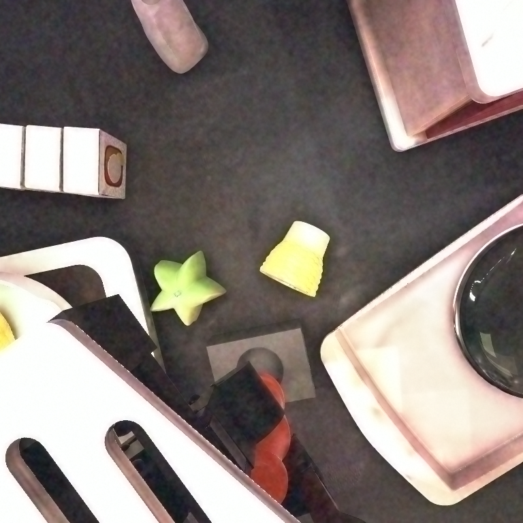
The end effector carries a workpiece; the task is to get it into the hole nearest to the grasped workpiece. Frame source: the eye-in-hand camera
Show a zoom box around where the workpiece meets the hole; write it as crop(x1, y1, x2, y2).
crop(160, 293, 390, 523)
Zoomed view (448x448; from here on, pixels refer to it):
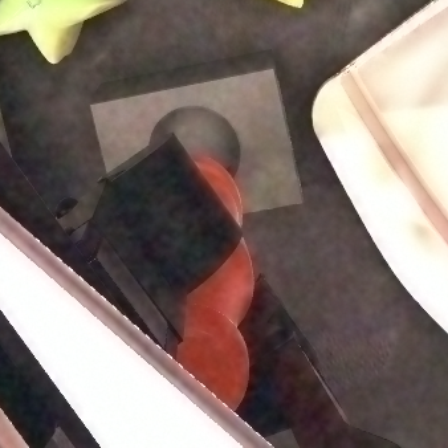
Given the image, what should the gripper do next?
Swing the workpiece's back end 3° left and 5° to the far side, pivoting on its leading end. Shift the workpiece 0.6 mm left. Then slide it straight in.
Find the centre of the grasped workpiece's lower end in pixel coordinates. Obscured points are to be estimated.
(189, 204)
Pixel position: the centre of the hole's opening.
(194, 151)
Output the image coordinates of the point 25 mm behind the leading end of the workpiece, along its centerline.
(188, 246)
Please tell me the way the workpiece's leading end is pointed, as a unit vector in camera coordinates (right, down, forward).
[-0.01, -0.04, 1.00]
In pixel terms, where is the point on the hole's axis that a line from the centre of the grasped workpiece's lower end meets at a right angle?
(187, 202)
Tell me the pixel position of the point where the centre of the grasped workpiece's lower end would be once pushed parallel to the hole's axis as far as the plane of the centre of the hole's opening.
(196, 152)
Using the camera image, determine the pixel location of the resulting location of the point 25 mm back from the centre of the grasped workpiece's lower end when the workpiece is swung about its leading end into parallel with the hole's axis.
(182, 253)
